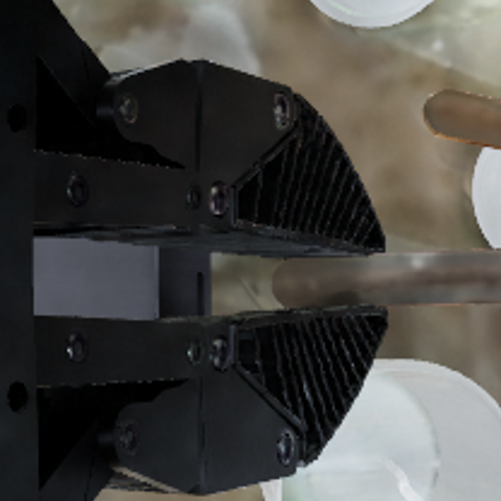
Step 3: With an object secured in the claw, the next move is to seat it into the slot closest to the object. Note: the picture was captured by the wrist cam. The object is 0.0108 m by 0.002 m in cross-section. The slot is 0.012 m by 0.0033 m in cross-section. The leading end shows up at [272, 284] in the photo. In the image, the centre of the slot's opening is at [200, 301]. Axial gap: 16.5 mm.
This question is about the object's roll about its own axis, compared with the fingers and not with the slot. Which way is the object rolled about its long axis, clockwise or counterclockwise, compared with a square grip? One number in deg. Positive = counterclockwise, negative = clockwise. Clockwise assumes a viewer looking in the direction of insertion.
-1
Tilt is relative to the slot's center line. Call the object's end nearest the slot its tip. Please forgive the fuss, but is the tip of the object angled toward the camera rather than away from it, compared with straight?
No
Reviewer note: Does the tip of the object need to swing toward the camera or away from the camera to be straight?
The tip needs to swing 6° toward the camera.
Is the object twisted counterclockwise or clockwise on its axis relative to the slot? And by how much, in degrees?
Clockwise, 1°
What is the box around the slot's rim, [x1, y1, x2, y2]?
[196, 272, 204, 330]
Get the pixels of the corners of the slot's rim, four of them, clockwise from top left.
[196, 272], [203, 273], [204, 329], [197, 330]
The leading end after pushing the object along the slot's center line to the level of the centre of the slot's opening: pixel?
[203, 286]
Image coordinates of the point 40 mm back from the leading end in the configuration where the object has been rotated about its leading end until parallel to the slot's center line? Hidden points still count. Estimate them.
[456, 279]
